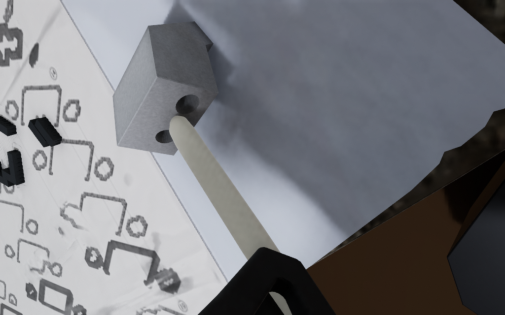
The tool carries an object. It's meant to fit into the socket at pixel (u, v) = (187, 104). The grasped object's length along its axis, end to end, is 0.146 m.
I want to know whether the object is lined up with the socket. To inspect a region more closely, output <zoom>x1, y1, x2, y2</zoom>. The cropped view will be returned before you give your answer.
<zoom>100, 30, 270, 200</zoom>
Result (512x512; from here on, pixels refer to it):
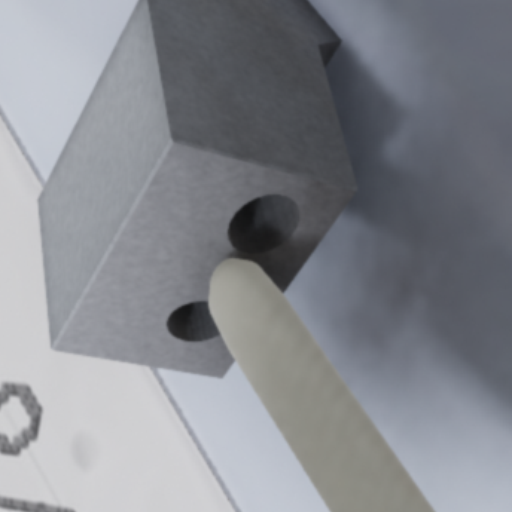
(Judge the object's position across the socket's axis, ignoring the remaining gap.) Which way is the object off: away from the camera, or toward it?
away
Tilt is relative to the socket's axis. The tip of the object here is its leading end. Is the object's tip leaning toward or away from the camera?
It's leaning away from the camera.
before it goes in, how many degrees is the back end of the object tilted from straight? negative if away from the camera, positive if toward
+12°
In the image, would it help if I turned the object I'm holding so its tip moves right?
Yes
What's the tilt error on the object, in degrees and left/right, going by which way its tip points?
15° left
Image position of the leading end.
[226, 277]
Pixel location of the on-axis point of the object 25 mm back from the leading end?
[290, 373]
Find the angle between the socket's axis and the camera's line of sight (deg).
48
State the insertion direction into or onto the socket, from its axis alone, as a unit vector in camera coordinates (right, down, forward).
[-0.24, -0.80, 0.56]
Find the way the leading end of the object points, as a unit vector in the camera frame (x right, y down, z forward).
[-0.47, -0.59, 0.65]
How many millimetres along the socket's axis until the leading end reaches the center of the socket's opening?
2.1 mm
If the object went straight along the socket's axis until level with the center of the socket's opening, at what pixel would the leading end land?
[224, 267]
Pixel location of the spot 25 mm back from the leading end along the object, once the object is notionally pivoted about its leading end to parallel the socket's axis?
[251, 409]
